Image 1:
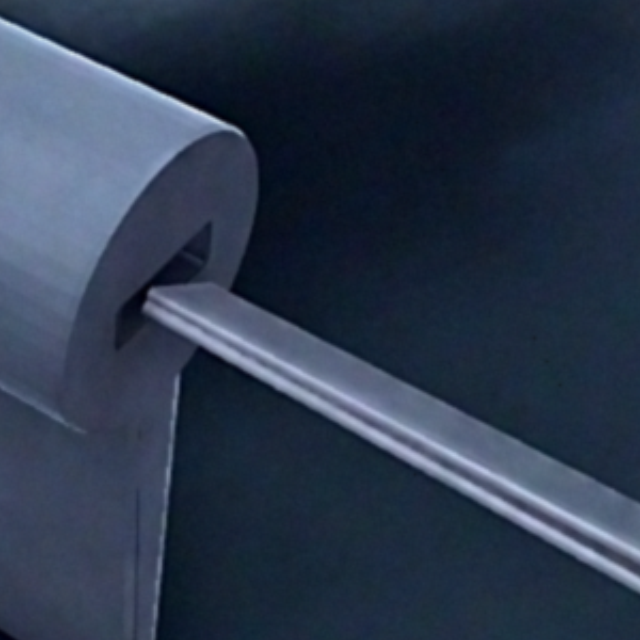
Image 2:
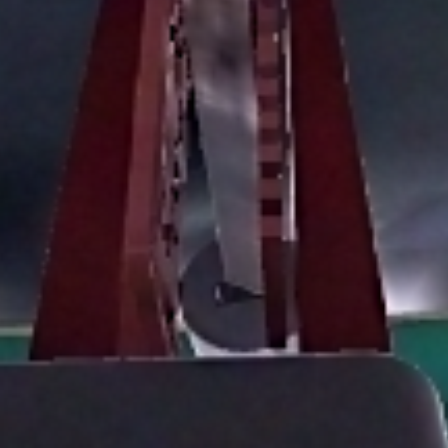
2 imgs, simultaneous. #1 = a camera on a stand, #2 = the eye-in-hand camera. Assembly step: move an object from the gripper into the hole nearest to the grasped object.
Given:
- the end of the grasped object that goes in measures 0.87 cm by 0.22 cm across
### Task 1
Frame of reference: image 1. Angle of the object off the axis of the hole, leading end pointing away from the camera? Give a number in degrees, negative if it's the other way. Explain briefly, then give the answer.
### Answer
If it were straight, the object would be seen about 67° from end-on
It's seen about 63° from end-on
Its back end leans 67 - 63 = 4° towards the camera, so its leading end points away from the camera
Final answer: 4
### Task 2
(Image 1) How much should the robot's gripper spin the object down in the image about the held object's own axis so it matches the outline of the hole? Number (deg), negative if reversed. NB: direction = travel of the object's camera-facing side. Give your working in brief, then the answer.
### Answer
Across its leading end, its midline runs from (172, 310) to (182, 284)
Matched to the hole, that would run from (177, 307) to (177, 286)
So it's rolled about 34° up in the image
Final answer: 34
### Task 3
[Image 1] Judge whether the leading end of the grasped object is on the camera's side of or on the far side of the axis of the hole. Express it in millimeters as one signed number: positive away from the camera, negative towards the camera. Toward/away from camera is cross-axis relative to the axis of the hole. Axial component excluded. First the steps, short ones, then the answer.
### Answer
Image 1: leading end at (177, 297), hole at (163, 285)
Image 2: leading end at (250, 284), hole at (248, 289)
Let g be the gap along the axis, d the offset away from image 1's camera, and s the offset downward in image 1
s ≈ 0.3 mm
In image 1 it looks 1.2 mm out along the axis: 0.92 g + 0.39 d = 1.2
In image 2 it looks 0.5 mm across the axis (right is positive): -0.6 d + 0.8 s = 0.5
Solving: g = 1.5 mm, d = -0.4 mm
Final answer: -0.4
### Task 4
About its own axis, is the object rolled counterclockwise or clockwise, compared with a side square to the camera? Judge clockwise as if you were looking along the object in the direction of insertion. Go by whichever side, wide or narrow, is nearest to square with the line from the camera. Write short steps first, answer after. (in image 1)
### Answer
Across its leading end, its midline runs from (172, 310) to (182, 284)
Square to the camera, that would run from (170, 310) to (184, 284)
So it's rolled about 17° counterclockwise
Final answer: counterclockwise
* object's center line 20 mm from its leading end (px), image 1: (416, 427)
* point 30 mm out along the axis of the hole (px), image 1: (546, 483)
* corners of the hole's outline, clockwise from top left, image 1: (121, 308), (207, 225), (204, 264), (119, 346)
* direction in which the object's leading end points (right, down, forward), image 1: [-0.71, -0.48, 0.52]
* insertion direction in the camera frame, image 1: [-0.76, -0.47, 0.45]
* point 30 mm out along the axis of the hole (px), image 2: (222, 185)
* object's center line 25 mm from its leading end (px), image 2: (242, 205)
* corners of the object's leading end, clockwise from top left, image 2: (230, 271), (275, 288), (270, 298), (224, 281)
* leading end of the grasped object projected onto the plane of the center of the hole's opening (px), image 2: (251, 289)
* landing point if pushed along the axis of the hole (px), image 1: (159, 288)
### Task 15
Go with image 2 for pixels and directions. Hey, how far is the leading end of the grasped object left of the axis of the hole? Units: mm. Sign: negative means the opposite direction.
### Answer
-0.5
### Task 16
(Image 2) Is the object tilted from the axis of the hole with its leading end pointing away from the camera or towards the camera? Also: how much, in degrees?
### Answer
3 degrees away
